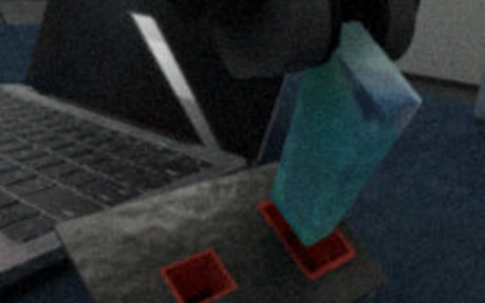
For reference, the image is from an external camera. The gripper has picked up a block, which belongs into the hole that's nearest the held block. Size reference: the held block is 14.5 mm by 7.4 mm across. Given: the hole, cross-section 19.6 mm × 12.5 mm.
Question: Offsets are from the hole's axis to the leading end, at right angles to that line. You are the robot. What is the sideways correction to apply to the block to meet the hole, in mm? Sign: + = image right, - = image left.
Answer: +3 mm

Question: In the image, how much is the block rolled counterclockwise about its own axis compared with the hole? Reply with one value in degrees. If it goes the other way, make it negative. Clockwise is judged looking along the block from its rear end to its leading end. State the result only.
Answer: 3

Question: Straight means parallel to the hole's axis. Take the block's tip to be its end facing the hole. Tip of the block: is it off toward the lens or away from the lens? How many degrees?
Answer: Away from the lens, 6°

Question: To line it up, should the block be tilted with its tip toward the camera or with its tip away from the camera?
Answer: Tilt it 6° with its tip toward the camera.

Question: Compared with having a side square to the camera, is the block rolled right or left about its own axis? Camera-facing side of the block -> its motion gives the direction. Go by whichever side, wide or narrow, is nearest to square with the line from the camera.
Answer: Left
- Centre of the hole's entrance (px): (307, 230)
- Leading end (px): (300, 216)
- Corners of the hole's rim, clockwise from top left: (262, 207), (306, 191), (350, 251), (309, 274)
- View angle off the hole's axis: 35 degrees

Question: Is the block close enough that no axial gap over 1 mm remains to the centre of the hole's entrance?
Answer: No
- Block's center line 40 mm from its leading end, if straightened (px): (364, 53)
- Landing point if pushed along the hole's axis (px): (297, 225)
